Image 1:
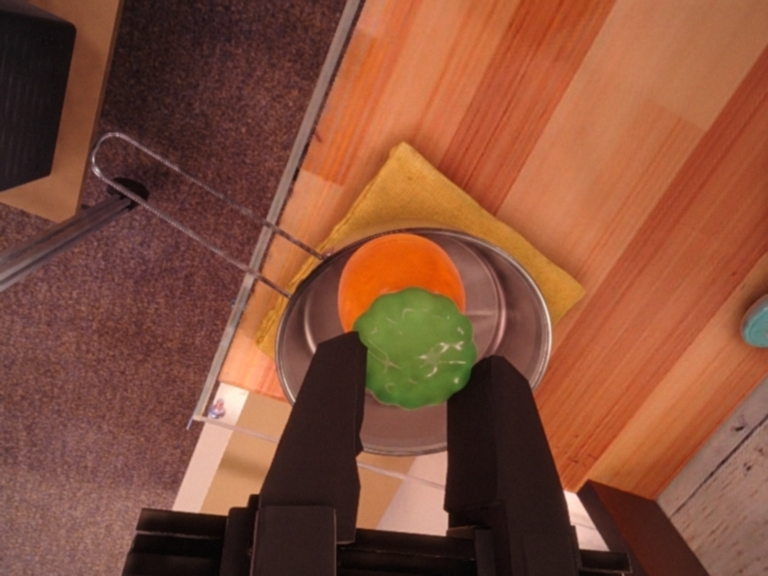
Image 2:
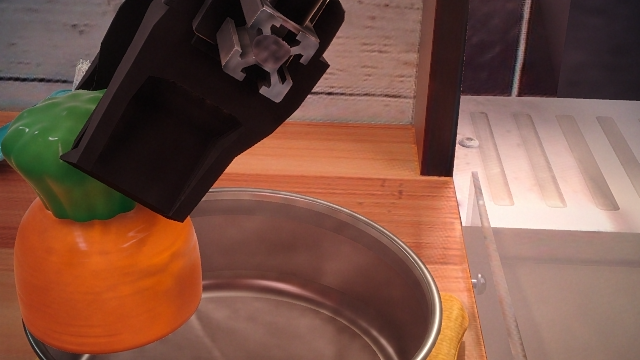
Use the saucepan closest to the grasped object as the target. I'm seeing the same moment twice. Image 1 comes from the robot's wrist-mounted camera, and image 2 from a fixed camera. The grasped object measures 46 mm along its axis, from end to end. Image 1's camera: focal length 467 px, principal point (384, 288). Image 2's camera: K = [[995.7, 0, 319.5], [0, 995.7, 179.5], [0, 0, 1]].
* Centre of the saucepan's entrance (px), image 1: (415, 357)
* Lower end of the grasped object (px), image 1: (399, 291)
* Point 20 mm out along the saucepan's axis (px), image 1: (423, 392)
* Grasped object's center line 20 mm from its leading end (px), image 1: (405, 319)
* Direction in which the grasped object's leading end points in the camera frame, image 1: [-0.05, -0.37, 0.93]
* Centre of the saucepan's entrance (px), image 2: (236, 287)
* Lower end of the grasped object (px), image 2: (113, 300)
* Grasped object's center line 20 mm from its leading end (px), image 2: (103, 219)
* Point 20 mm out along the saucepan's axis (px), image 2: (236, 211)
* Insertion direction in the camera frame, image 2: [-0.03, 0.89, 0.46]
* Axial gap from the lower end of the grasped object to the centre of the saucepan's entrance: 0.8 cm
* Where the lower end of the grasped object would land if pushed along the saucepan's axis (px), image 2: (115, 330)
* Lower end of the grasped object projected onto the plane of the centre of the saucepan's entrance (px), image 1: (396, 280)
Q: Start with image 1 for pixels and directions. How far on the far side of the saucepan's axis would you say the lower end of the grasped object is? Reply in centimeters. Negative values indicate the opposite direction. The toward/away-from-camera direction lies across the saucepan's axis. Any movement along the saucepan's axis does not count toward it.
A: -3.1
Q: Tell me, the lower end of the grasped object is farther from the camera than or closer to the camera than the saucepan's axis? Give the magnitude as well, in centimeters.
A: 3.1 cm closer
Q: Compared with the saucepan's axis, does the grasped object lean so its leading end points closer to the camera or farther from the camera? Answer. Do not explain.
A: Farther
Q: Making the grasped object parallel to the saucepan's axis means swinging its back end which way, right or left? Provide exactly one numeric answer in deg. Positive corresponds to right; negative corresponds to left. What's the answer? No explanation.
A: 1
